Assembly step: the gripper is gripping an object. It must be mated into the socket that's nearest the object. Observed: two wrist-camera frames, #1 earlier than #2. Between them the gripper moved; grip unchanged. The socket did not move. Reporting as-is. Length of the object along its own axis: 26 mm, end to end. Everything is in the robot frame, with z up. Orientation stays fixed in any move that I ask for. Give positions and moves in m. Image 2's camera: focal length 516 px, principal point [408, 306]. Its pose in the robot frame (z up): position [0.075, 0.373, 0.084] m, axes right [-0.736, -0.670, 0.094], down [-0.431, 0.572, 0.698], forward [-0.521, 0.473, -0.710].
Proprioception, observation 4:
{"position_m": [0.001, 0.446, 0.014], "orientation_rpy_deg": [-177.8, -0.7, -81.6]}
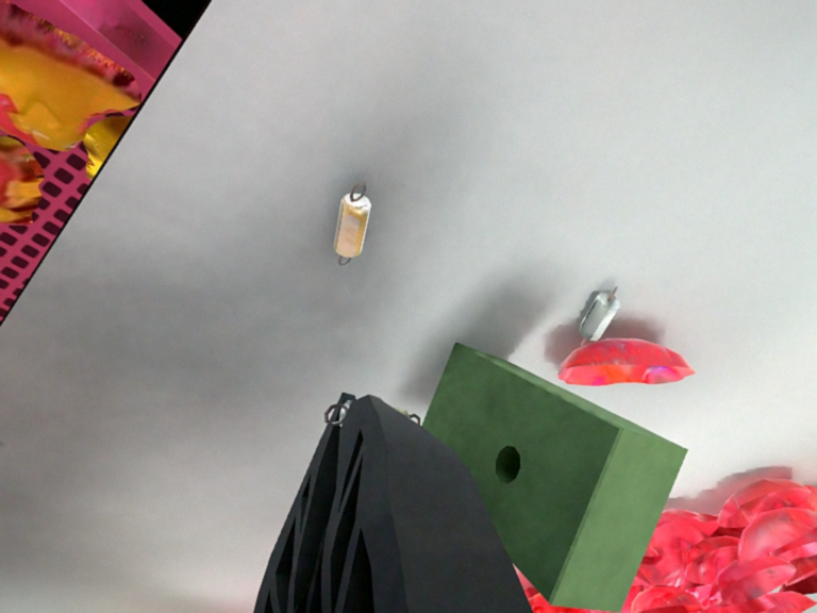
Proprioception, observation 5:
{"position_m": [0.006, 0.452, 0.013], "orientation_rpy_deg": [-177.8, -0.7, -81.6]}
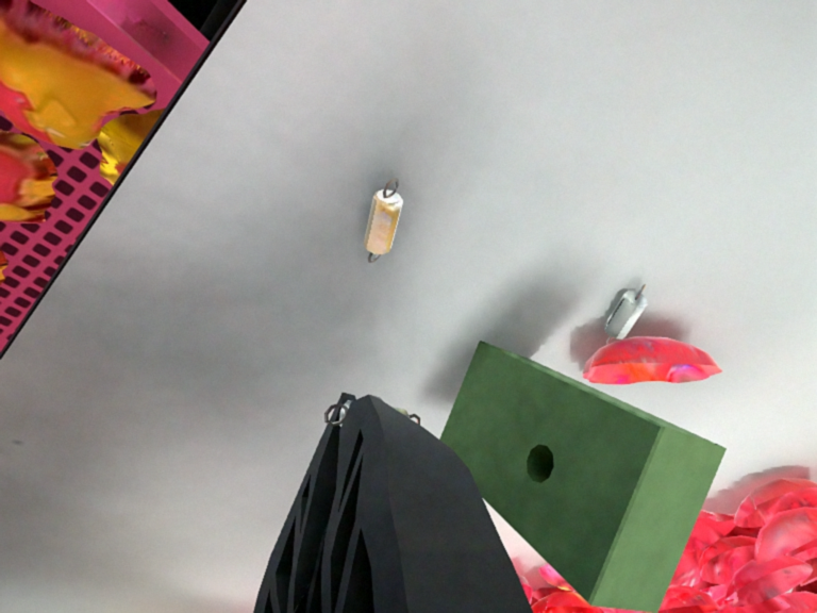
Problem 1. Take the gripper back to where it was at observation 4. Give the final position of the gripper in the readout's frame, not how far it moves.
[0.001, 0.446, 0.014]
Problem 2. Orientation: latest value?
[-177.8, -0.7, -81.6]
